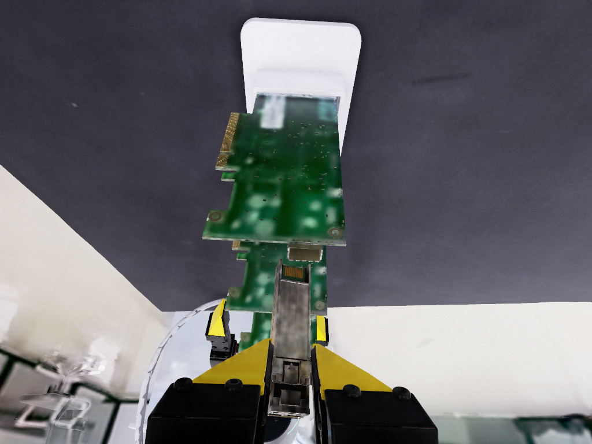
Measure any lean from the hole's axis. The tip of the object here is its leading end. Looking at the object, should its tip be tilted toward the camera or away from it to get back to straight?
away

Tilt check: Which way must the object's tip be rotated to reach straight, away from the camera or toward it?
The tip must be rotated 3.4° away from the camera.

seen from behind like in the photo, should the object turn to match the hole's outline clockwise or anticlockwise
anticlockwise

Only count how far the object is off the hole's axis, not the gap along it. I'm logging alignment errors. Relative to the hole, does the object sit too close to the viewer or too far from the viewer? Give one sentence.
It sits too close to the viewer.

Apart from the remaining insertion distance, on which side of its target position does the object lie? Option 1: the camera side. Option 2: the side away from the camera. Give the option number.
1

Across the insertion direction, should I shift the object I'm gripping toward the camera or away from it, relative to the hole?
I should shift it away from the camera.

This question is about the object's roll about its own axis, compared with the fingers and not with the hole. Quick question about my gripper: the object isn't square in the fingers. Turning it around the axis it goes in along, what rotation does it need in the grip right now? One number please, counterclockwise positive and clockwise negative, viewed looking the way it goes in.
13.8°

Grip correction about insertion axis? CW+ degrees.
-13.8°

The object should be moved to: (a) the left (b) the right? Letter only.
b

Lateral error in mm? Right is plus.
-4.9 mm
